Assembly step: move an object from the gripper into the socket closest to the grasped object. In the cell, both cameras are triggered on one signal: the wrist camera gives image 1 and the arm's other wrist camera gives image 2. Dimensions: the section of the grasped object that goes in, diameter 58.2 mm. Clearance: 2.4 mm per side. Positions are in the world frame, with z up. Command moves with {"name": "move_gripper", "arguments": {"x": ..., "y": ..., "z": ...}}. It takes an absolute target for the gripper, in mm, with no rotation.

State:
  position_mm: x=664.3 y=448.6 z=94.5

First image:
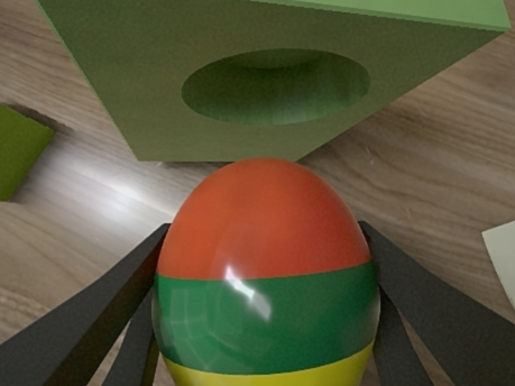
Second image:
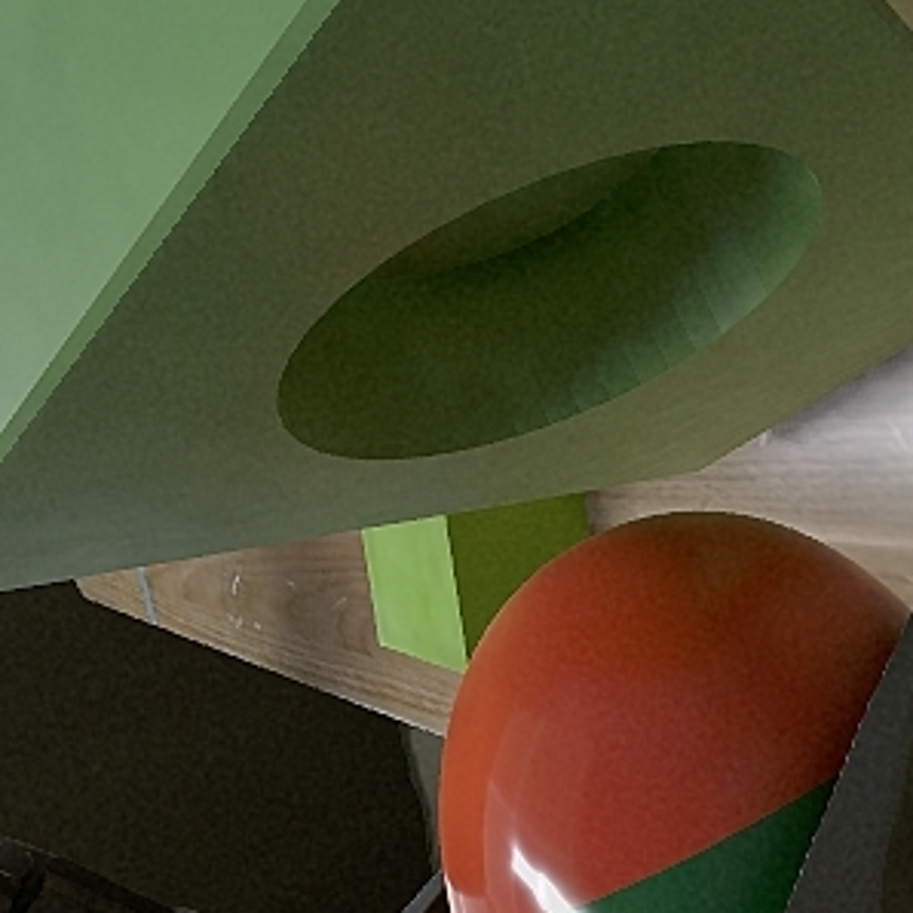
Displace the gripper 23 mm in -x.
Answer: {"name": "move_gripper", "arguments": {"x": 641.3, "y": 448.6, "z": 94.5}}
